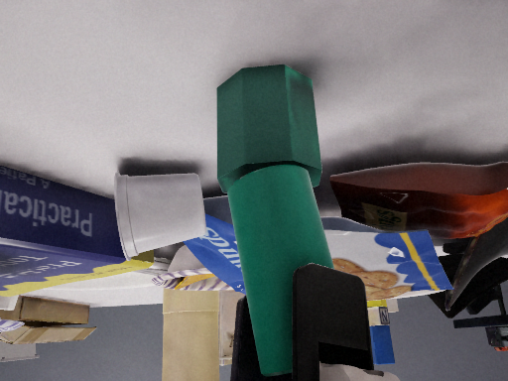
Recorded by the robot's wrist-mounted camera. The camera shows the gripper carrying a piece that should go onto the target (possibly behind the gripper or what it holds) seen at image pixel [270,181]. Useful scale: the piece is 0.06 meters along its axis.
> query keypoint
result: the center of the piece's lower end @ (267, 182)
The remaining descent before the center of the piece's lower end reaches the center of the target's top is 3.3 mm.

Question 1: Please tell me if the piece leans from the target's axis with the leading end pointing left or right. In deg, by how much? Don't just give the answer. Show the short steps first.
Leading end at (267, 182)
30 mm back along its center line: (290, 265)
If it were straight, that would be at (273, 267)
The difference has a component of 17.0 px right
At about 3.05 px/mm, that's 17.0 / 3.05 = 5.6 mm
Its tail end leans asin(5.6 / 30) = 11° that way, so its leading end points left
=> Left, 11°
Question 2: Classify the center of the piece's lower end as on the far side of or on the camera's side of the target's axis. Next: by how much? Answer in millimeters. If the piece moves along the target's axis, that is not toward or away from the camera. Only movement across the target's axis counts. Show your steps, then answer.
Leading end at (267, 182), target at (270, 181)
Gap along the axis ≈ 3.3 mm
Pushed straight on, it lands at (266, 174)
Its miss has a component of 7.9 px towards the camera
Scale that way ≈ 1.01 px/mm
Offset = 7.9 / 1.01 = 7.8 mm
=> Camera's side, 7.8 mm
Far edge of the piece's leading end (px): (268, 196)
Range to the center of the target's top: 15.1 cm
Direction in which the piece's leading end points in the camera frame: [-0.23, -0.91, 0.34]
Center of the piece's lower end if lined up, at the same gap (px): (270, 190)
